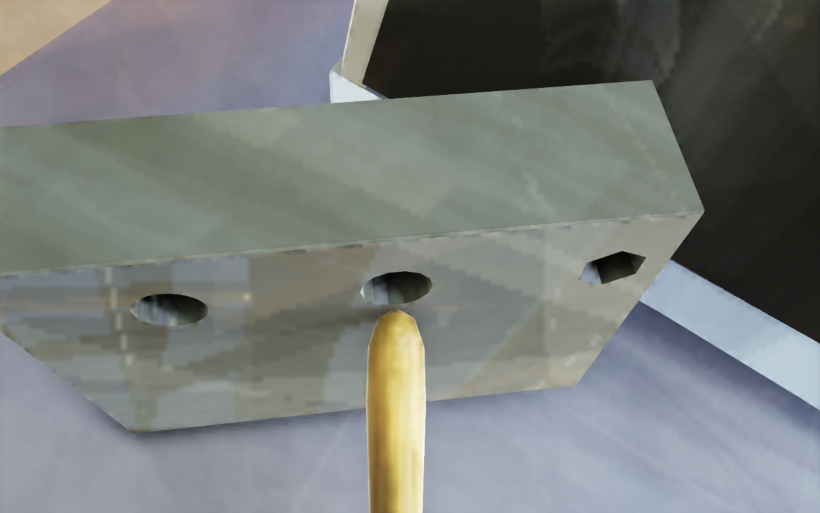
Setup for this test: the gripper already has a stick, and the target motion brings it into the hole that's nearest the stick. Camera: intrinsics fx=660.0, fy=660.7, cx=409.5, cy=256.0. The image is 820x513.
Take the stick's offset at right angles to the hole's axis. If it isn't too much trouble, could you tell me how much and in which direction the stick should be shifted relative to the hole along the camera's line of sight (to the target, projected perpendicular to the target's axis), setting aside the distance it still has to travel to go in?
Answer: 10 mm toward the camera
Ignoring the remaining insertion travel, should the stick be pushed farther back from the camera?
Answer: No.
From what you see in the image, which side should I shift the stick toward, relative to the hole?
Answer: The right
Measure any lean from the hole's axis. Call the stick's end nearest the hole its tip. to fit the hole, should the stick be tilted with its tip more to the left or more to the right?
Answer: left
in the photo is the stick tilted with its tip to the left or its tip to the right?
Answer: right
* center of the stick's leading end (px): (396, 312)
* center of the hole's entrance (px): (396, 288)
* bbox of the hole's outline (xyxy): [360, 271, 432, 305]
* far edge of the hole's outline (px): (398, 304)
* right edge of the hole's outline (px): (432, 284)
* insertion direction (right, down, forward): [-0.12, -0.86, 0.49]
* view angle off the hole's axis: 63°
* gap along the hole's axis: 1 mm
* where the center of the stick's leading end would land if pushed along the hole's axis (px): (395, 308)
